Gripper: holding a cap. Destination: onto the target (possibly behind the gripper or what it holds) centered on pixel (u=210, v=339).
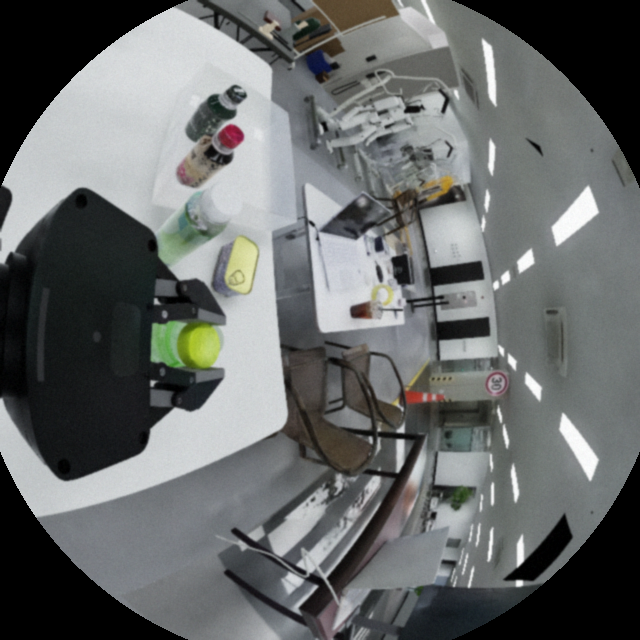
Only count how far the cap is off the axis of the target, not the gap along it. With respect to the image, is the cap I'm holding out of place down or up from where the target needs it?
down

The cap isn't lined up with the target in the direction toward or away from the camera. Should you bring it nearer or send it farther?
Farther

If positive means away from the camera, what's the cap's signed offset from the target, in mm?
-22.0 mm

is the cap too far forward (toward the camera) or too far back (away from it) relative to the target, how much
too far forward, 22.0 mm

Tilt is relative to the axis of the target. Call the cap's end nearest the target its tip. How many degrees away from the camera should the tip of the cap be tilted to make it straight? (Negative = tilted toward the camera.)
15°

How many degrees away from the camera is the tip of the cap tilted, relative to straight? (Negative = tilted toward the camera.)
-15°
